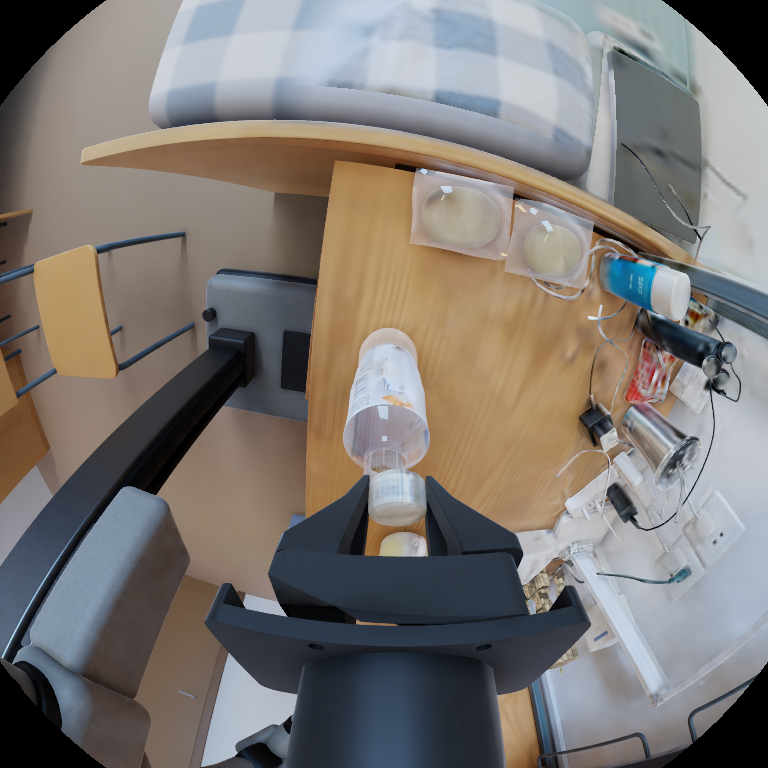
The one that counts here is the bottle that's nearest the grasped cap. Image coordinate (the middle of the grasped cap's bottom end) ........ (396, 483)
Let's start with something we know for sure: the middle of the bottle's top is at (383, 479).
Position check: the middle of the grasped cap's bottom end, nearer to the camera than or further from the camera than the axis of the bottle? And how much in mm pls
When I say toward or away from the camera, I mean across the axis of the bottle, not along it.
12.8 mm nearer
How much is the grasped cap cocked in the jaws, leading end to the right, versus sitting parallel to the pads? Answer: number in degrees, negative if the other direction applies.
-2
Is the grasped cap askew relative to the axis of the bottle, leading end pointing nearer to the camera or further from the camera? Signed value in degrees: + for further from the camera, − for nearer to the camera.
-12
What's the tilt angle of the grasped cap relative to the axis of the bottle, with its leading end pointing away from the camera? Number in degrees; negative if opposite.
-12
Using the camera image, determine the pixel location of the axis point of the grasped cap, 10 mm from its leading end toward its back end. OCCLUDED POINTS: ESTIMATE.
(397, 499)
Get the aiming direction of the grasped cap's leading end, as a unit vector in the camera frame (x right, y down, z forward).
[0.00, -0.63, 0.77]
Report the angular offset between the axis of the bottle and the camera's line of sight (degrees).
44
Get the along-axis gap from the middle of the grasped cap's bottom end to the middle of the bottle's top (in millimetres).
16.3
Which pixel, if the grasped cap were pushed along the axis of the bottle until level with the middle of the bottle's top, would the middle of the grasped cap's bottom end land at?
(396, 462)
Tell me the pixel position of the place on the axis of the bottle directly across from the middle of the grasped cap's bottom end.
(382, 499)
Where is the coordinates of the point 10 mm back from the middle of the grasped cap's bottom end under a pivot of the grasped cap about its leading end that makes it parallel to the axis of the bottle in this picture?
(397, 496)
